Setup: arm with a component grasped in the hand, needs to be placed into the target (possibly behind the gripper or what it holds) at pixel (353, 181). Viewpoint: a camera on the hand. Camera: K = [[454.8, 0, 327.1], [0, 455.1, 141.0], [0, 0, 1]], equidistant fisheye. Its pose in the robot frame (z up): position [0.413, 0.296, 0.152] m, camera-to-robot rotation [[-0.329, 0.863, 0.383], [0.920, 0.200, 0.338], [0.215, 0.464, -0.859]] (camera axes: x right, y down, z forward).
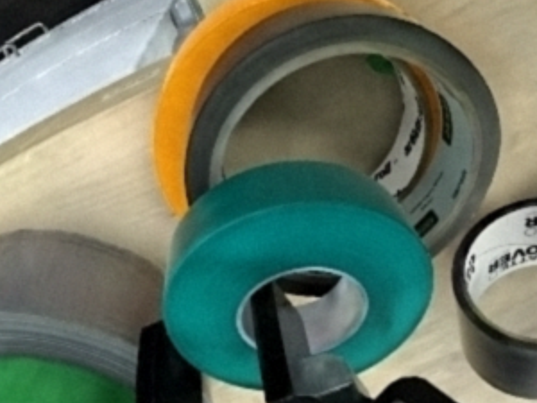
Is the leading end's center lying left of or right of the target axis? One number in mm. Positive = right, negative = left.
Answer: -24.8
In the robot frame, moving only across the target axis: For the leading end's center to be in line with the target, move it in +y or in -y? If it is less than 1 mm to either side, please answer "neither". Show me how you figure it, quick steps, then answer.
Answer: Move right ≈ 24.8 mm, along [-0.55, 0.83, 0.00]
Move away from the camera ≈ -18.0 mm, along [0.83, 0.55, 0.00]
y: 24.8 × 0.83 + -18.0 × 0.55 = 10.7 mm
Final answer: +y
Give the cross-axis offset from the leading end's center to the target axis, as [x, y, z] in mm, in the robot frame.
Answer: [-28.7, 10.7, 0.0]
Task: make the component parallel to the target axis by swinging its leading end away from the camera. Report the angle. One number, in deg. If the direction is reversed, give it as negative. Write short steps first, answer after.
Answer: Leading end at [292, 268]
10 mm back along its center line: [297, 291]
If it were straight, that would be at [297, 292]
The difference has a component of 0.9 px toward the camera
At about 2.43 px/mm, that's 0.9 / 2.43 = 0.4 mm
Its tail end leans asin(0.4 / 10) = 2° that way, so its leading end points away from the camera
Final answer: -2
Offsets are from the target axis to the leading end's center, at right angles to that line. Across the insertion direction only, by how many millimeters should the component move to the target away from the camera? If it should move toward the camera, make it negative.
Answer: -18.0 mm
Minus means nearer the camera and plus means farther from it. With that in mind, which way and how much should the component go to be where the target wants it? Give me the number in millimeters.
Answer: -18.0 mm
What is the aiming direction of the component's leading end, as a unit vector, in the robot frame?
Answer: [0.03, 0.02, -1.00]
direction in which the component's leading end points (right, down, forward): [-0.21, -0.43, 0.88]
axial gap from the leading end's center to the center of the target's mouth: 7.0 mm
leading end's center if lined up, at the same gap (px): [360, 195]
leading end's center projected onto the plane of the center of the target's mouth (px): [288, 252]
